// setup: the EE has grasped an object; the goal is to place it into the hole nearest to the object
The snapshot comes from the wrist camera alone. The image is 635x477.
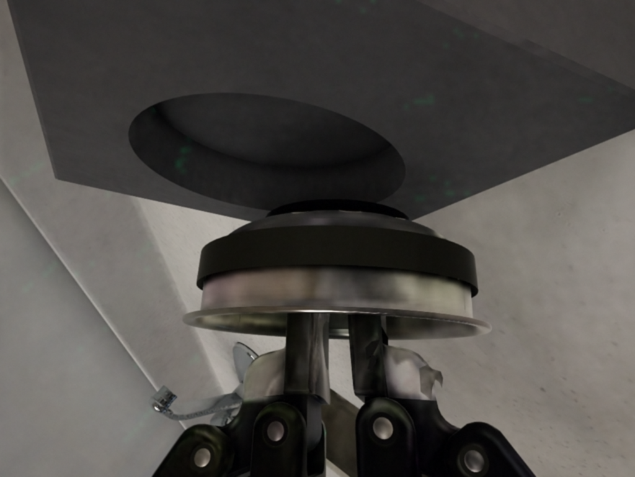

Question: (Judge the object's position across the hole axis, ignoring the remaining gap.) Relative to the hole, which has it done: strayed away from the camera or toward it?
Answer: away
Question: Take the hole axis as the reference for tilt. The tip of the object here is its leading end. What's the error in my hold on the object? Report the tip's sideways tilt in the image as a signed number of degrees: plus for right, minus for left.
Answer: -4°
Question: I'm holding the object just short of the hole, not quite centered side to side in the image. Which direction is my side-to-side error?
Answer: Rightward.
